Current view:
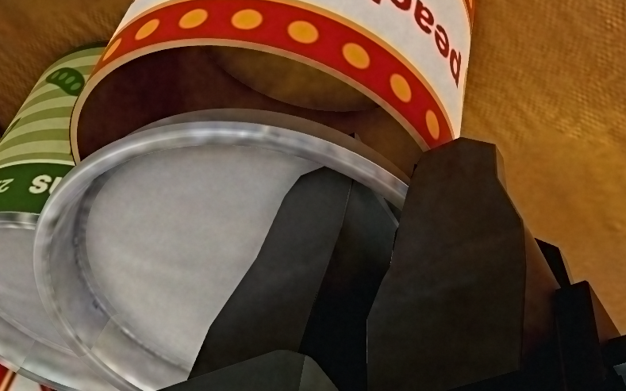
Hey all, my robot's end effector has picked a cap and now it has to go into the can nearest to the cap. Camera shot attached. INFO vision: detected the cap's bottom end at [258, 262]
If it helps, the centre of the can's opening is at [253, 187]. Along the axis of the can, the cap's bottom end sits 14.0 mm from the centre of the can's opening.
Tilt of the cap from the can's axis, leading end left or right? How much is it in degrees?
left, 3°

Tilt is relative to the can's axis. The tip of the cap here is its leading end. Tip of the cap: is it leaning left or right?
Left.

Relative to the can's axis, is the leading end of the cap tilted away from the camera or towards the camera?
away

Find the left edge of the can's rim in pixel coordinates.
[76, 128]

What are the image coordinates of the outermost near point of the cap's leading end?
[306, 117]

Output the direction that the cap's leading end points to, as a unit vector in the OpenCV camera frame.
[0.15, -0.56, 0.82]

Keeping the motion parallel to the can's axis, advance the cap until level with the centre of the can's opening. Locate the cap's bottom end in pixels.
[279, 193]
